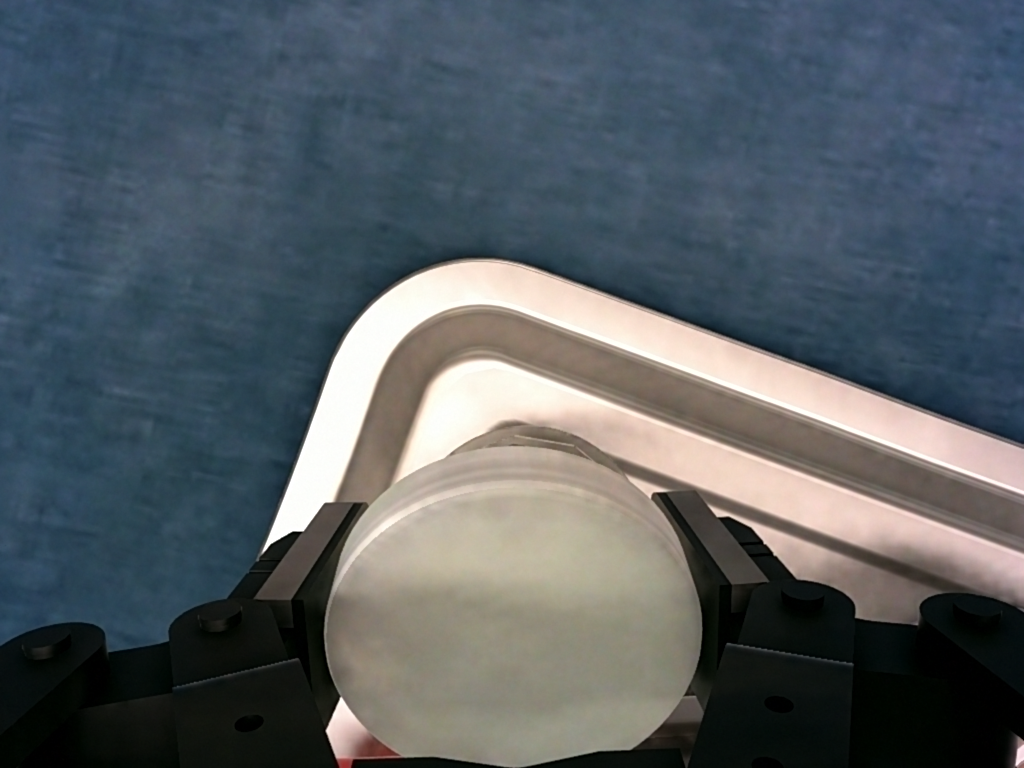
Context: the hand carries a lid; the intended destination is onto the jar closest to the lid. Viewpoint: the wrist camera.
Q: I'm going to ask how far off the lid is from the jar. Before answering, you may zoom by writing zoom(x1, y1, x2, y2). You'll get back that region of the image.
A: zoom(280, 248, 800, 768)
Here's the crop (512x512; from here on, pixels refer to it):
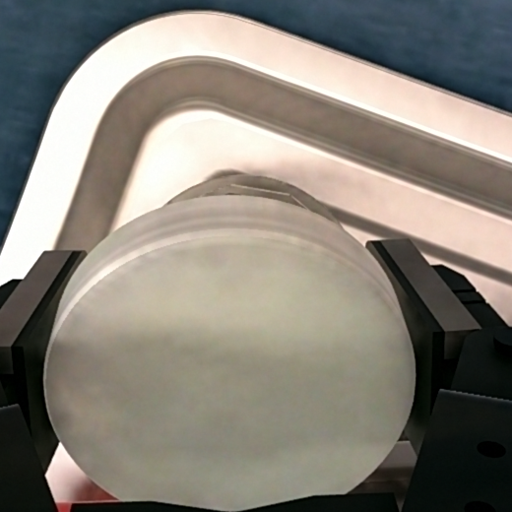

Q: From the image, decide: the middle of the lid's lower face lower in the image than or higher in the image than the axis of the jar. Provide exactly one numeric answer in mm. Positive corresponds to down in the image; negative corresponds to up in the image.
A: 0

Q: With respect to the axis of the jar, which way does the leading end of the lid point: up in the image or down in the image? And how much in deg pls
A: Up, 26°

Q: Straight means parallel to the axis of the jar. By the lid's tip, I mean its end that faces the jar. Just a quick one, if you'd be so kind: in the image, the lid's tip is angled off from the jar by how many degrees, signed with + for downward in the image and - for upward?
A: -26°

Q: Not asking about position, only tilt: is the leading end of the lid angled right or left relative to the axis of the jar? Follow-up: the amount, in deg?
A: Left, 4°

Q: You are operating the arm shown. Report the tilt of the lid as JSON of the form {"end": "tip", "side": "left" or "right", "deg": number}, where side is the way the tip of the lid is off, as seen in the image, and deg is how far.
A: {"end": "tip", "side": "left", "deg": 4}
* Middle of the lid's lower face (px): (229, 346)
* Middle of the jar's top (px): (240, 305)
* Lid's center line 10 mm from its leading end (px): (230, 391)
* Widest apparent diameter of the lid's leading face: 347 px
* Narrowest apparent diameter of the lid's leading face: 281 px
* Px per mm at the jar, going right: 5.2
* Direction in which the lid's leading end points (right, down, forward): [-0.02, -0.41, 0.91]
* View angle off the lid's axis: 38°
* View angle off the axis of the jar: 10°
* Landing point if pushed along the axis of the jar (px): (241, 305)
